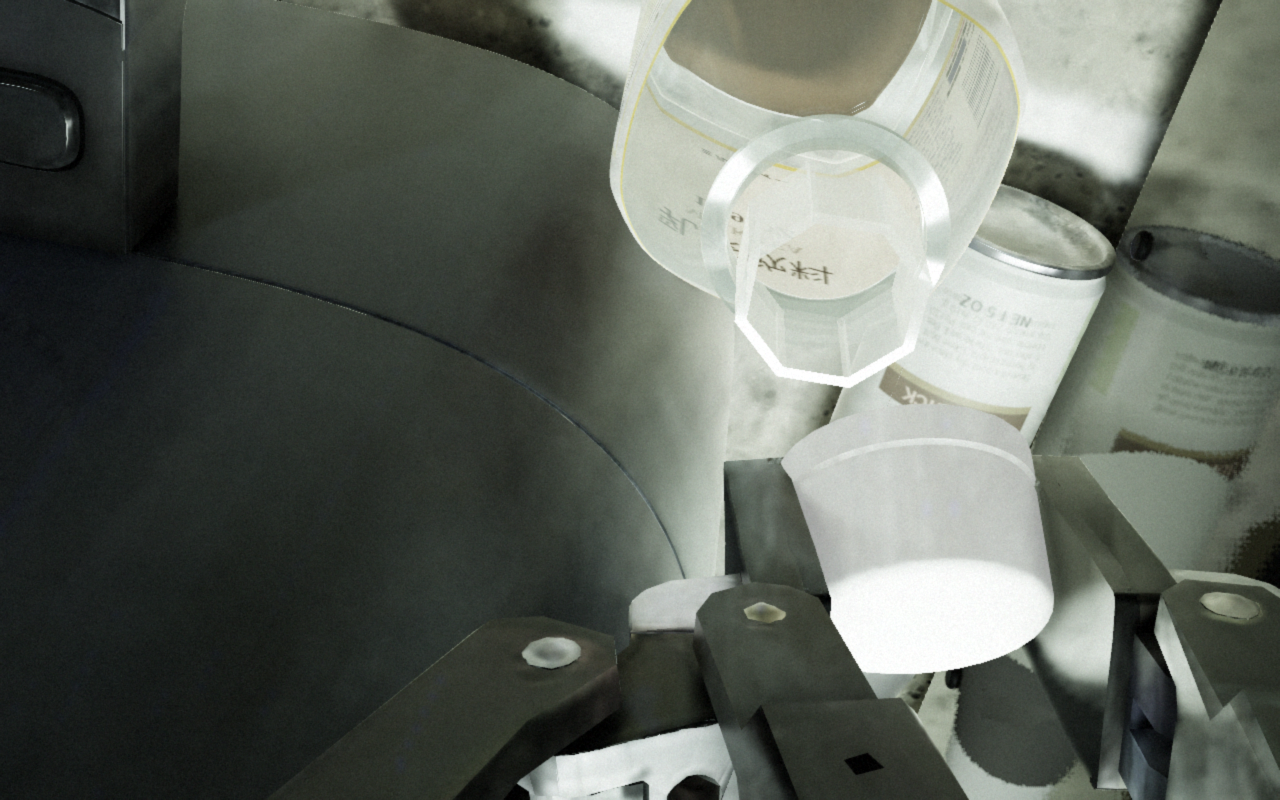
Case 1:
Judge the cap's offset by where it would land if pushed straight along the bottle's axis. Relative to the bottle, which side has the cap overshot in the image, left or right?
Right
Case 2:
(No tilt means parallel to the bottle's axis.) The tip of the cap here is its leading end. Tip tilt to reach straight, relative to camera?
28° away from the camera.
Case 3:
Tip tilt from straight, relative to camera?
28° toward the camera.
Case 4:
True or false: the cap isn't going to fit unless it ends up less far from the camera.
True
